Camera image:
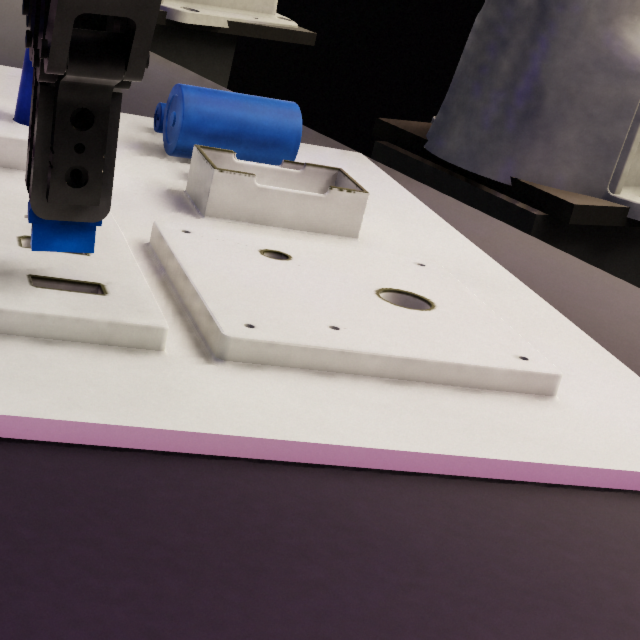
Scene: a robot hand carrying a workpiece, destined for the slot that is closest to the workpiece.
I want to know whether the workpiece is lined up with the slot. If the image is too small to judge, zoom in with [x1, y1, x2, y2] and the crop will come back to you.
[0, 160, 190, 350]
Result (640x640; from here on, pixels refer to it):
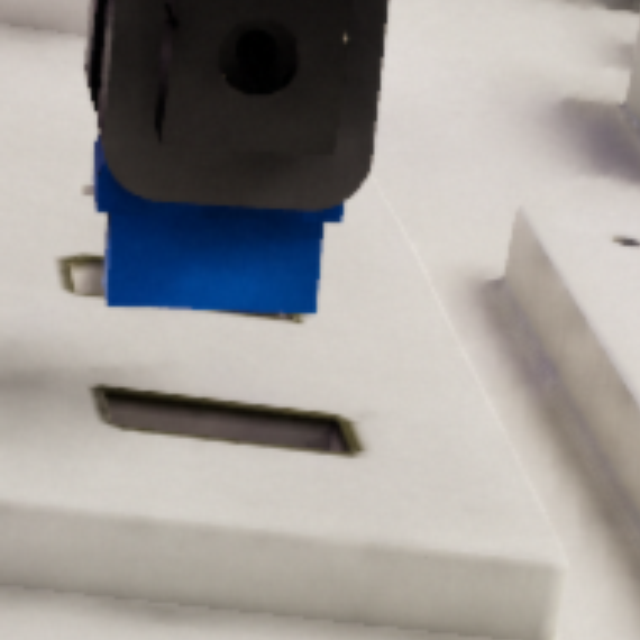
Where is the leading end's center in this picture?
[209, 298]
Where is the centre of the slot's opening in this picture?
[227, 420]
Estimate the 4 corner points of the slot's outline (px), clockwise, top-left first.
[102, 389], [336, 418], [351, 451], [113, 423]
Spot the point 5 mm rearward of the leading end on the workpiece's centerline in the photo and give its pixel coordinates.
[213, 242]
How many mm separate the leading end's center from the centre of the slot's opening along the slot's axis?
10 mm
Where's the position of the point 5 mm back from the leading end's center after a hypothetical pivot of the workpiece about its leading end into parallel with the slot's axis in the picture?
[219, 243]
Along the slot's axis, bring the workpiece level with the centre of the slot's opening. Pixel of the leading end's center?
[190, 404]
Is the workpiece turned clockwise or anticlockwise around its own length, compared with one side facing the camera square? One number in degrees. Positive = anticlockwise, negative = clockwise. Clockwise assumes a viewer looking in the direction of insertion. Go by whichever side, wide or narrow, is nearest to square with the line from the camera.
8
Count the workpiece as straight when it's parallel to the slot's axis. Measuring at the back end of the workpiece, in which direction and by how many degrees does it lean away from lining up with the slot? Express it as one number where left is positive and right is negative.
+5°
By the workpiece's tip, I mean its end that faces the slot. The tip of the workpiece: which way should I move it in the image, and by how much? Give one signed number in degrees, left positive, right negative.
5°
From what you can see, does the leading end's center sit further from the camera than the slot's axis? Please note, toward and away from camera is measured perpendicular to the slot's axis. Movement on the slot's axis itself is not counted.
Yes
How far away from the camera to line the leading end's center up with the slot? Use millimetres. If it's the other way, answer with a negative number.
-3
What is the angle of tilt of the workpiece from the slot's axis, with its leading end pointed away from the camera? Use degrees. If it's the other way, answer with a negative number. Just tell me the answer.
1
